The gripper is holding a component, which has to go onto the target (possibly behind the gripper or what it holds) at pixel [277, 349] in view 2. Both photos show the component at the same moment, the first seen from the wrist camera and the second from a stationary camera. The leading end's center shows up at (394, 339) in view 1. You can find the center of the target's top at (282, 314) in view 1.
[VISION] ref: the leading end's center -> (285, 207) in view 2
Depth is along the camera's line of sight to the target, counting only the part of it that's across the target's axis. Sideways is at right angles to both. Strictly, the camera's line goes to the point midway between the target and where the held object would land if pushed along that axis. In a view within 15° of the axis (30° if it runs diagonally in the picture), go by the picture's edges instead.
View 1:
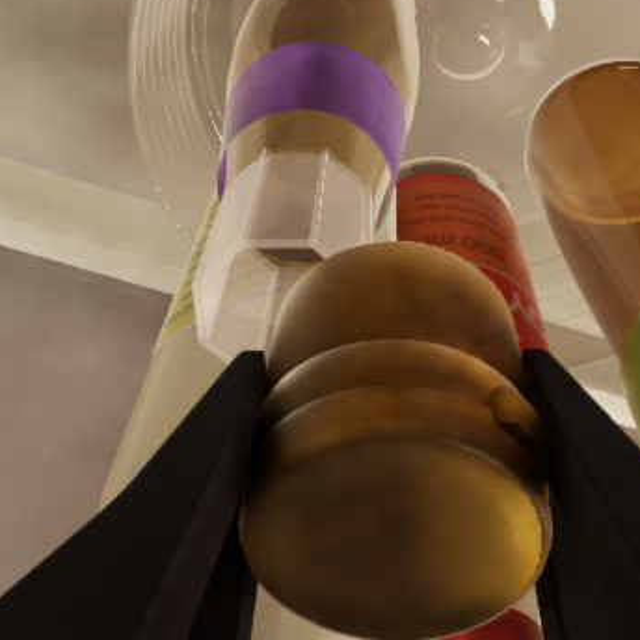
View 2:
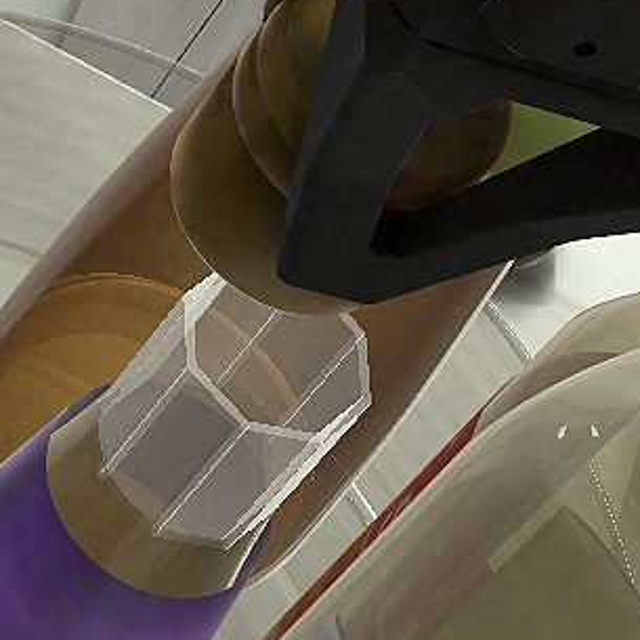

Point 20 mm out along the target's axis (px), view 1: (264, 410)
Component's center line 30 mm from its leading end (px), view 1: (394, 521)
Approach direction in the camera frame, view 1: [0.02, -0.40, 0.92]
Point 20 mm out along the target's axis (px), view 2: (344, 271)
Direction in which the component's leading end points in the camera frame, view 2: [-0.41, 0.46, 0.79]
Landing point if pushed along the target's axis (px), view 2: (259, 238)
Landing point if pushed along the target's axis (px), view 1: (394, 304)

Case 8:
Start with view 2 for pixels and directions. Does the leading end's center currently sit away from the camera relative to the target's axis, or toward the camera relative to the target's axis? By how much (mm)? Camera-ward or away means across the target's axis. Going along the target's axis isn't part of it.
Away, 13 mm

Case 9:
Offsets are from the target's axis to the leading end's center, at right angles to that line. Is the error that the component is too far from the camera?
Yes

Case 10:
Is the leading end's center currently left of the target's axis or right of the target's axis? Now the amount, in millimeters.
Left, 11 mm

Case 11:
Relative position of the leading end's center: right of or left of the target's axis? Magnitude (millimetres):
Left, 11 mm

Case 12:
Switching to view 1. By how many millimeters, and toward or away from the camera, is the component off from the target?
3 mm toward the camera.
